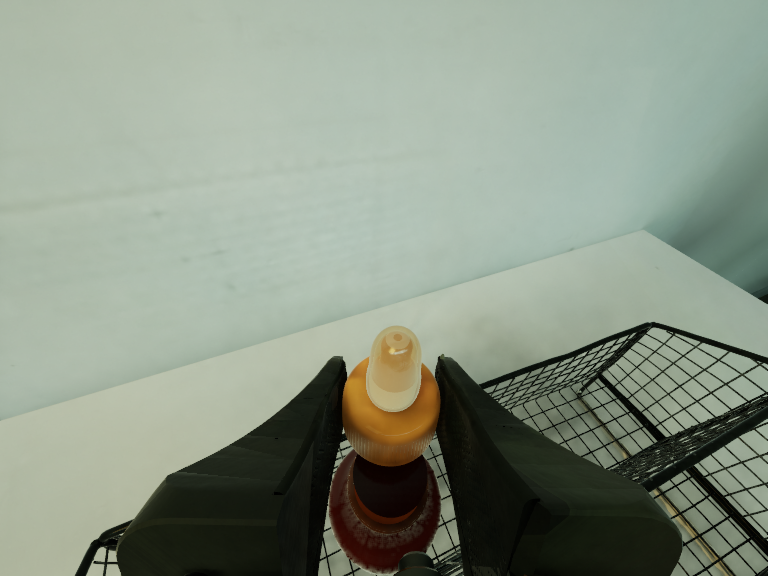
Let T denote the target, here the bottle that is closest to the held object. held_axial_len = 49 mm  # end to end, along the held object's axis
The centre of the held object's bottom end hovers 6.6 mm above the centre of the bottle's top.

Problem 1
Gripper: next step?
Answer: Shift the held object 2.2 mm right and 15.8 mm closer to the camera. Then push it straight on.
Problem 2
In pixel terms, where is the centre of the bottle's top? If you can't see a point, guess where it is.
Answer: (390, 471)
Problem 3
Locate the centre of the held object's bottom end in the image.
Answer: (389, 414)
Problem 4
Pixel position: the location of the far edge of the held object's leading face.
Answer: (394, 373)
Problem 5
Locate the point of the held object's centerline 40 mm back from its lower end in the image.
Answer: (394, 351)
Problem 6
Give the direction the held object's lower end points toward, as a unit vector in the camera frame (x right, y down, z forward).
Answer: [-0.02, 0.70, 0.71]
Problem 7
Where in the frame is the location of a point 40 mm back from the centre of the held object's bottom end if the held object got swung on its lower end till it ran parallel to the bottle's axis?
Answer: (394, 354)
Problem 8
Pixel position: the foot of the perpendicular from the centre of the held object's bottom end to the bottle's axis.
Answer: (390, 466)
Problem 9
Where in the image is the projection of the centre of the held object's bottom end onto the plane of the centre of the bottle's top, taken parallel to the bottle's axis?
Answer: (388, 421)
